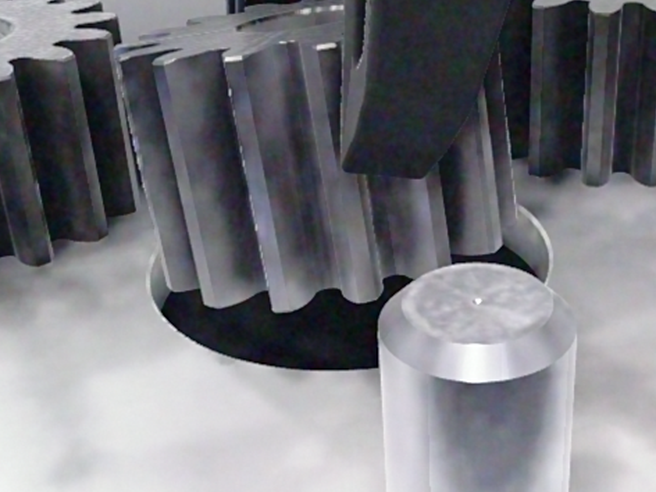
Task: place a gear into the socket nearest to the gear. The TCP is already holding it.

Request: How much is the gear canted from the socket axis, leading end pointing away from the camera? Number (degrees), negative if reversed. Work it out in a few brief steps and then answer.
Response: If it were straight, the gear would be seen about 61° from end-on
It's seen about 71° from end-on
Its upper end leans 71 - 61 = 10° farther from the camera, so its leading end points closer to the camera
=> -10
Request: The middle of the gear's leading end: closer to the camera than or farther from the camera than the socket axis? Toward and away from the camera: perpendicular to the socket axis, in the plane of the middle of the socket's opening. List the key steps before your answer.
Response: Leading end at (340, 237), socket at (350, 252)
Gap along the axis ≈ 5.3 mm
Pushed straight in, it lands at (343, 275)
Its miss has a component of 22.8 px closer to the camera
Scale that way ≈ 4.03 px/mm
Offset = 22.8 / 4.03 = 5.7 mm
=> Closer
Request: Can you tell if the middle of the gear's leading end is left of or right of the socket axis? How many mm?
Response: Left, 1.2 mm
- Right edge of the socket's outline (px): (547, 238)
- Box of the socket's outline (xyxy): [149, 168, 549, 368]
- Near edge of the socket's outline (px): (359, 369)
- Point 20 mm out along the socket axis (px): (341, 104)
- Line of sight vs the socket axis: 61°
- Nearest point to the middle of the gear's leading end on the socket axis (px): (348, 215)
